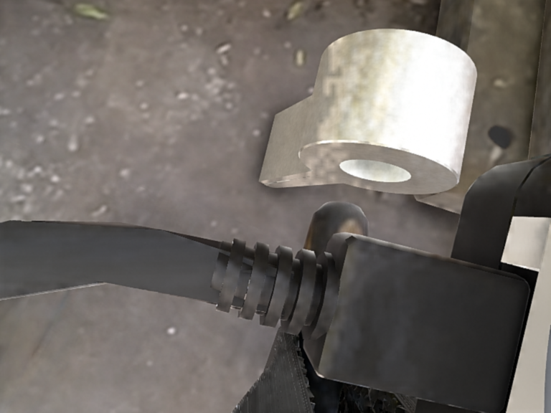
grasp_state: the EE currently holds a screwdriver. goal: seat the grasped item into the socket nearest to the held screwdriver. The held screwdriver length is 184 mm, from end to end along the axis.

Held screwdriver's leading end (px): (342, 206)
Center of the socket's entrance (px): (374, 171)
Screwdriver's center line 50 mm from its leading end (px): (320, 340)
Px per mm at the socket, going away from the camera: 0.8
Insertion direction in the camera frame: [0.23, -0.96, 0.16]
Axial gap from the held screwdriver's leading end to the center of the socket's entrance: 14.9 mm
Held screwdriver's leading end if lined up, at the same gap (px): (366, 209)
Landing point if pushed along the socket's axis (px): (350, 170)

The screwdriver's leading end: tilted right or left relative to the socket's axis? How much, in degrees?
Left, 3°

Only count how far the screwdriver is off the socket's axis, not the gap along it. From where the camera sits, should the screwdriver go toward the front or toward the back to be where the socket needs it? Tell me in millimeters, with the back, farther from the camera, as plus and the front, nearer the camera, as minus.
-3.9 mm

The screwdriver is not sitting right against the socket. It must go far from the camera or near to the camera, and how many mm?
Near to the camera, by 3.9 mm.

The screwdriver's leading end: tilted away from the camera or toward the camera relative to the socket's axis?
Away

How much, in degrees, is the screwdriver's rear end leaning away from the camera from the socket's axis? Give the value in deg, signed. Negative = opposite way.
-14
